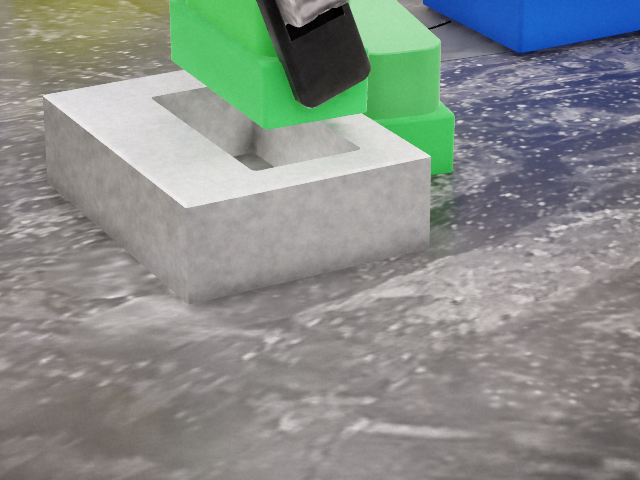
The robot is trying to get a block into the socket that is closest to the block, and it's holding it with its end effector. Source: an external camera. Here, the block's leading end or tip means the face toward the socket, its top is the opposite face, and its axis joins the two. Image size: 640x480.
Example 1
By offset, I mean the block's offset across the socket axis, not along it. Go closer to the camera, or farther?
Closer.
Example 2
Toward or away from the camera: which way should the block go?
Toward the camera
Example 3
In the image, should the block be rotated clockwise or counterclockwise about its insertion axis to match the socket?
counterclockwise
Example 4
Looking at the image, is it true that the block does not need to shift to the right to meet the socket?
Yes
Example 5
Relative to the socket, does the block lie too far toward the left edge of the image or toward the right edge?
It lies too far toward the right edge.
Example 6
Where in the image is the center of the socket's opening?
(252, 122)
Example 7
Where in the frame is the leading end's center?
(266, 85)
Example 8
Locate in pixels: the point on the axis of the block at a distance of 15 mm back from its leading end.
(266, 34)
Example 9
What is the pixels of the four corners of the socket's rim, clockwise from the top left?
(149, 97), (252, 78), (362, 149), (253, 171)
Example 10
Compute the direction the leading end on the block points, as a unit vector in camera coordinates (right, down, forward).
[-0.01, 0.91, 0.40]
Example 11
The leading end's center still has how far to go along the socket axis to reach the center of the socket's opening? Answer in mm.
7.3 mm
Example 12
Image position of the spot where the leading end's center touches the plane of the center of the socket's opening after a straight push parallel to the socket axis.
(266, 109)
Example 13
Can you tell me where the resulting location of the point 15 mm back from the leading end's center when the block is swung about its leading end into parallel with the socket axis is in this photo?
(265, 34)
